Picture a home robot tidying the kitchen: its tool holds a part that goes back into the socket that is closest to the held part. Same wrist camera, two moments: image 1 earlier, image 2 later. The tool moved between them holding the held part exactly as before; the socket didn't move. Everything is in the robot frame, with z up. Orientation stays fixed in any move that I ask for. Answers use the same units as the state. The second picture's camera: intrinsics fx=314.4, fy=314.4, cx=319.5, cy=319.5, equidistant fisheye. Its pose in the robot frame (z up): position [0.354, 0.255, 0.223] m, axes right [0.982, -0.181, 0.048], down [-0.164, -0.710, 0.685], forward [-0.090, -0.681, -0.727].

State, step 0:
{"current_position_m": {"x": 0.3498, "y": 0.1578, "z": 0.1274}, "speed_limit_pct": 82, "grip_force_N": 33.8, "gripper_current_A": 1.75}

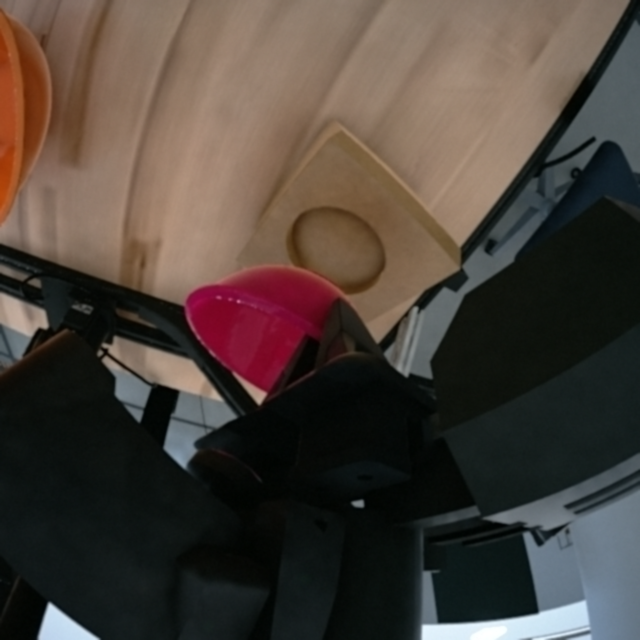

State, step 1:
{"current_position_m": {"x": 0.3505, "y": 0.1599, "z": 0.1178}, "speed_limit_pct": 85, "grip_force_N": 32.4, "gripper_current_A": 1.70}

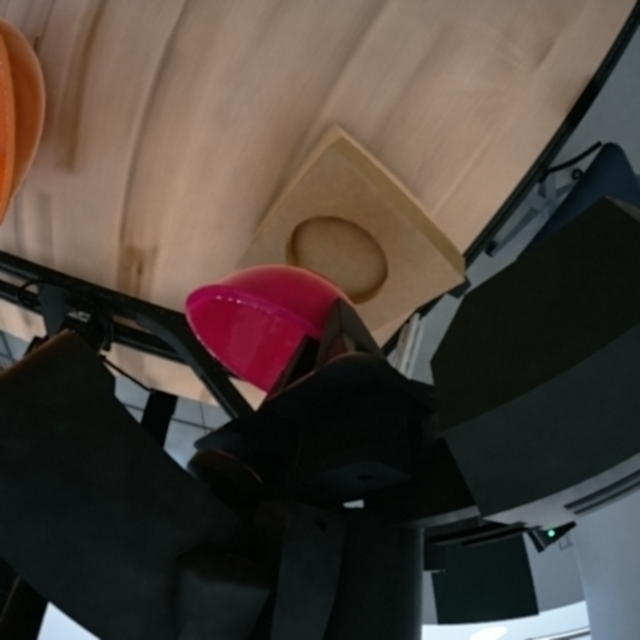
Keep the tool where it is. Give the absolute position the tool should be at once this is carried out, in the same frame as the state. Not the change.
{"x": 0.3505, "y": 0.1599, "z": 0.1178}
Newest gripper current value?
1.70 A
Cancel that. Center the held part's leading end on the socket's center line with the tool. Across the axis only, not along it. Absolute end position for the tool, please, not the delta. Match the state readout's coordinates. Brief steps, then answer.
Now at {"x": 0.3505, "y": 0.1599, "z": 0.1178}
Move by {"x": 0.0060, "y": 0.0076, "z": 0.0025}
x: 0.3505 + 0.0060 = 0.3565
y: 0.1599 + 0.0076 = 0.1675
z: 0.1178 + 0.0025 = 0.1203
Answer: {"x": 0.3565, "y": 0.1675, "z": 0.1203}
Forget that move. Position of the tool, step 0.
{"x": 0.3498, "y": 0.1578, "z": 0.1274}
